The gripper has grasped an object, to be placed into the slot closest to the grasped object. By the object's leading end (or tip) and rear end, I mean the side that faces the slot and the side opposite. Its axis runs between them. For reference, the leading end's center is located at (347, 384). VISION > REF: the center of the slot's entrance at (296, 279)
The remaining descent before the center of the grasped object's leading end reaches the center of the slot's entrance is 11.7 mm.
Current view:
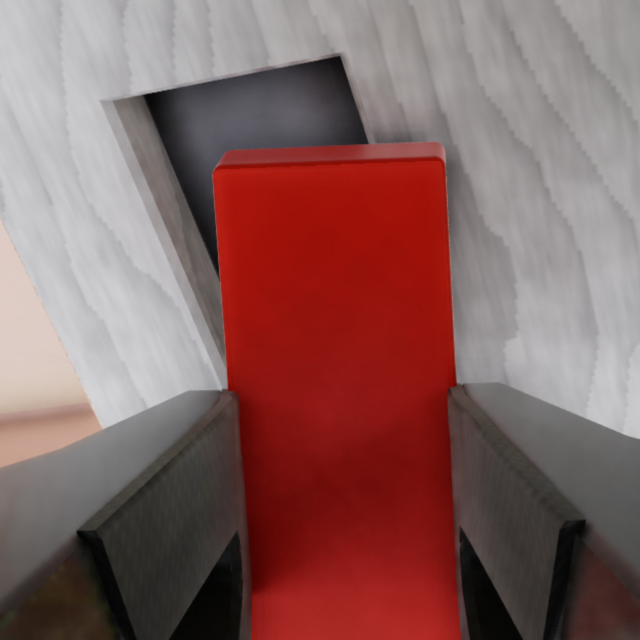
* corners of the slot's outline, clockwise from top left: (104, 102), (342, 55), (467, 438), (258, 462)
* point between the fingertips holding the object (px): (347, 458)
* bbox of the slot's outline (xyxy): [104, 55, 467, 462]
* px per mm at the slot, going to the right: 10.6
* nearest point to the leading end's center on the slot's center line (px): (281, 367)
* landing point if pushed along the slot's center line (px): (356, 295)

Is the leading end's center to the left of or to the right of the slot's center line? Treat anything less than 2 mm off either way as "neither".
right

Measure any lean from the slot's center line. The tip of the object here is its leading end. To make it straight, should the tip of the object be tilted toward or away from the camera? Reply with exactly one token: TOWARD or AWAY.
TOWARD

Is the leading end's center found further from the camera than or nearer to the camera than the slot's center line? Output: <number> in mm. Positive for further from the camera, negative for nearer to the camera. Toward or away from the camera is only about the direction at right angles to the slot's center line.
0.8

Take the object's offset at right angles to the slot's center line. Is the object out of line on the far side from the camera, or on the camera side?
On the far side from the camera, 0.8 mm.

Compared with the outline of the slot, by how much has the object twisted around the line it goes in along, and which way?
Clockwise, 11°.

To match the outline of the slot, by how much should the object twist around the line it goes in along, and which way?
Anticlockwise, 11°.
